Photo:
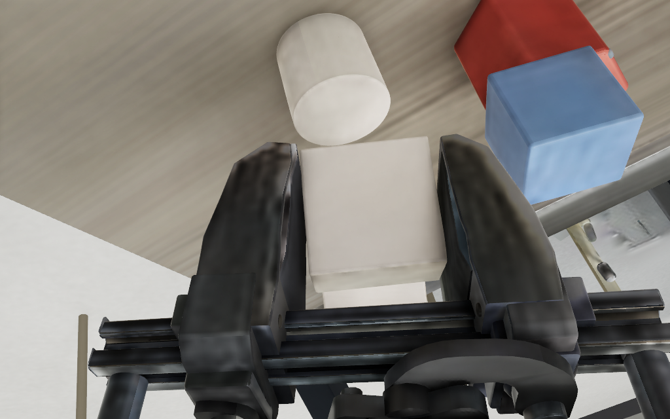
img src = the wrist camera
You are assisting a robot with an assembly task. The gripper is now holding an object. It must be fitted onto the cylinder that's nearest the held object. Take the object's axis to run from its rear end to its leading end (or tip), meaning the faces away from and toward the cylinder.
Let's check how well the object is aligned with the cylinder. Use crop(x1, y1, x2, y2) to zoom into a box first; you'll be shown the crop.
crop(180, 30, 490, 340)
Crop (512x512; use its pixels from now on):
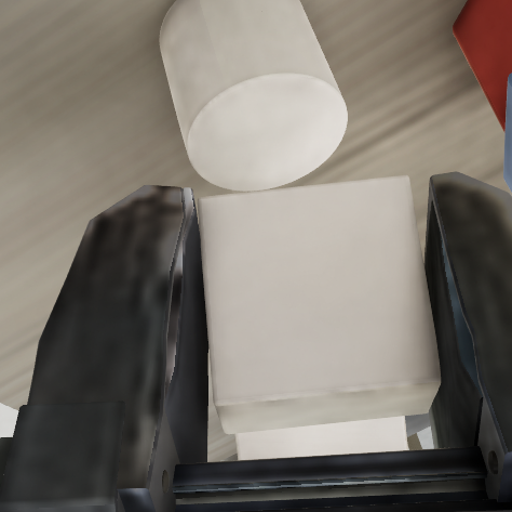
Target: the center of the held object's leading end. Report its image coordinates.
(304, 274)
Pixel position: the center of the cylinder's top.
(268, 137)
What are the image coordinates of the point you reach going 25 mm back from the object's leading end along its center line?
(322, 423)
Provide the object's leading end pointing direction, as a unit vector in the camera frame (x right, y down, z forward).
[-0.09, -0.92, 0.37]
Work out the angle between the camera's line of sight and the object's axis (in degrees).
67°
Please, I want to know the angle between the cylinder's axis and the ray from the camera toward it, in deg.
46°
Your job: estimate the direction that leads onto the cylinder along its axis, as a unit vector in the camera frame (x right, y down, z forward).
[-0.23, -0.78, 0.58]
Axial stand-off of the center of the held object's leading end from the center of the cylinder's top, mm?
31.4 mm
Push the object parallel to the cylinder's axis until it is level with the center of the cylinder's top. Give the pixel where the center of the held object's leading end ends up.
(259, 141)
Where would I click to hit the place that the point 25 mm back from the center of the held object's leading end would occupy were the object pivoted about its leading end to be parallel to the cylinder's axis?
(347, 404)
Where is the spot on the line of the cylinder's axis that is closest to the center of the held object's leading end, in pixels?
(314, 270)
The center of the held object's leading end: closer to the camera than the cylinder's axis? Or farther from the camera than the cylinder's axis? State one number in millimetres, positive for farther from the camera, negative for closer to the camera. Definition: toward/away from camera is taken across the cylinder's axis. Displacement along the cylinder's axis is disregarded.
0.2
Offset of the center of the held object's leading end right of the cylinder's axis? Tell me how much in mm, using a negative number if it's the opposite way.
-1.8
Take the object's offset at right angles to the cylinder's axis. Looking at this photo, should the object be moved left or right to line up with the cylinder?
It should be moved right.
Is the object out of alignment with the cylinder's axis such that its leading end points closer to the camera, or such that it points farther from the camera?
closer
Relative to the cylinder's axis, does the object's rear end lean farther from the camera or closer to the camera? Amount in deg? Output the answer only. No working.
farther, 13°
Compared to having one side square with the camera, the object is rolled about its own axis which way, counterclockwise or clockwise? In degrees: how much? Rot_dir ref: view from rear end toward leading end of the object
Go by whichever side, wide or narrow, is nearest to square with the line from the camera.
clockwise, 2°
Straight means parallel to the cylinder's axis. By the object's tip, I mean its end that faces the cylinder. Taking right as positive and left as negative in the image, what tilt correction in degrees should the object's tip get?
-11°
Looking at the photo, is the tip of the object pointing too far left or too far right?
It's pointing too far right.
